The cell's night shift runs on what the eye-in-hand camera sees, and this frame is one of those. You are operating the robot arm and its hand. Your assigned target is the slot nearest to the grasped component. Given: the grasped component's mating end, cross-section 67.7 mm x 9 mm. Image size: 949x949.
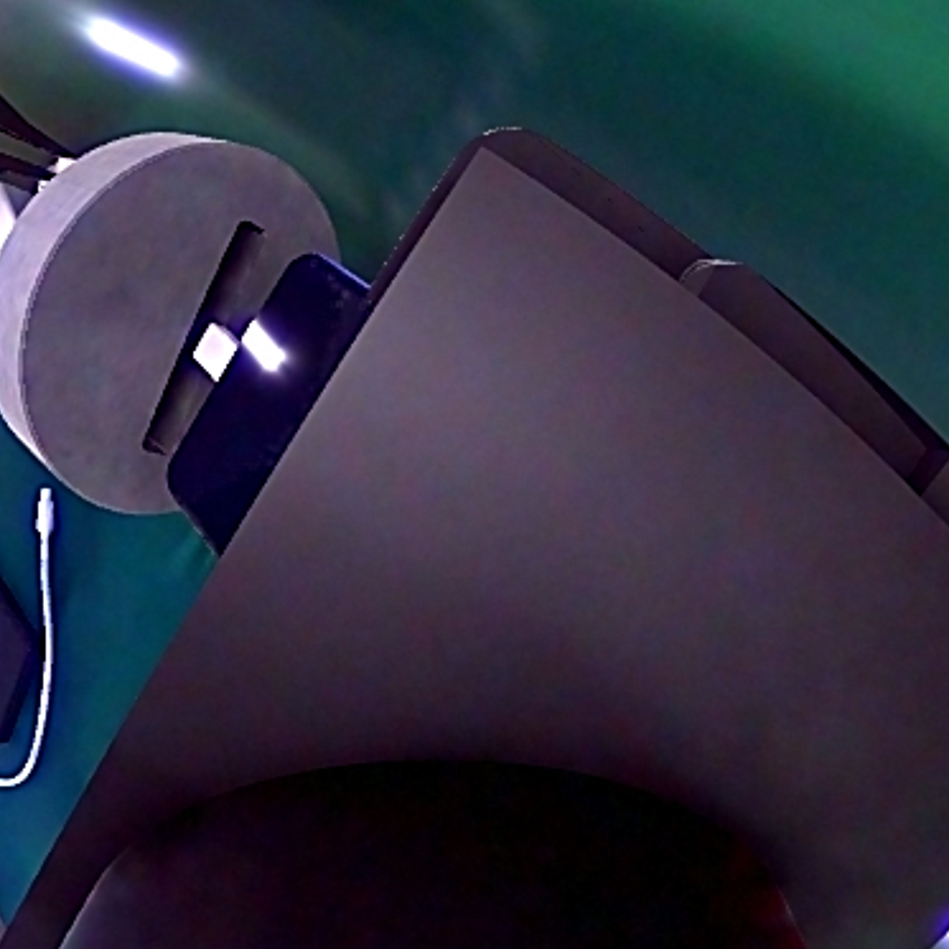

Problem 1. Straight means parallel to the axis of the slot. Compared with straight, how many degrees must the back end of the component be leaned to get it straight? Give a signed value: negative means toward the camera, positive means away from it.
+3°

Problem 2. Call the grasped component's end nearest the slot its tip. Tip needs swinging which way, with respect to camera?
Toward the camera.

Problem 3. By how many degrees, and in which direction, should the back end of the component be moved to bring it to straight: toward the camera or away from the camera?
3°, away from the camera

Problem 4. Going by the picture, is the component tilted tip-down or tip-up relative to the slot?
tip-up
